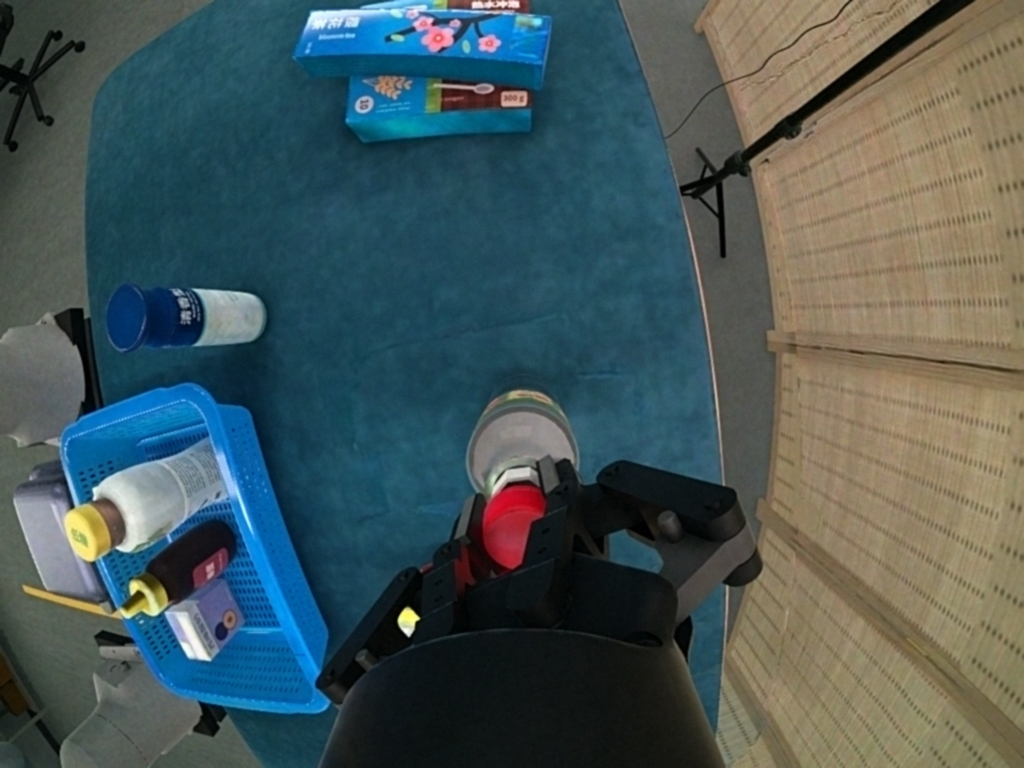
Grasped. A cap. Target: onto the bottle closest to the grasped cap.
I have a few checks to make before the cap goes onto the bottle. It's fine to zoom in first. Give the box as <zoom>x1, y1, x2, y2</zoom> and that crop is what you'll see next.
<zoom>450, 440, 580, 570</zoom>
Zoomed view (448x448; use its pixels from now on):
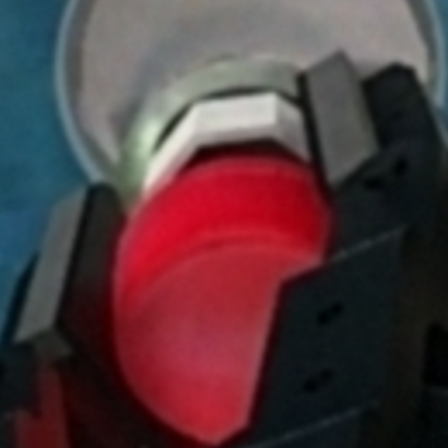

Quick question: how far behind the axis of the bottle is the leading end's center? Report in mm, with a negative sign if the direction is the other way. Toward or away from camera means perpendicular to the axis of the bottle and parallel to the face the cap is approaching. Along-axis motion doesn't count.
+5

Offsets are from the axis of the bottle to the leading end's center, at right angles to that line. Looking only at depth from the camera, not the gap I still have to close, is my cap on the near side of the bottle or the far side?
It's on the far side.

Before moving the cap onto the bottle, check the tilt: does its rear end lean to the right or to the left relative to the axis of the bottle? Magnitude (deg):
Right, 1°

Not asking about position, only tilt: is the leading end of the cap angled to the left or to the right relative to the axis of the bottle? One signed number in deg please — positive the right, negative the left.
-1

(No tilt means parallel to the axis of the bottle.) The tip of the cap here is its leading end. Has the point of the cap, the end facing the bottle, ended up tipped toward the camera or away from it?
Toward the camera

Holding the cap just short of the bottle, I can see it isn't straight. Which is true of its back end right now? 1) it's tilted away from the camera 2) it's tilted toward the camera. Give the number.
1

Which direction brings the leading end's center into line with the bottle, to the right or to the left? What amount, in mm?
0 mm
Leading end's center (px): [248, 275]
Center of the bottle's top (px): [247, 221]
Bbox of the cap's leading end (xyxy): [116, 156, 380, 384]
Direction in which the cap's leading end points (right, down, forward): [0.01, -0.22, 0.98]
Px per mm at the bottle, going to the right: 8.5
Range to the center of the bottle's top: 19.1 cm
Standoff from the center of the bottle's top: 5 mm
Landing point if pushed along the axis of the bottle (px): [248, 258]
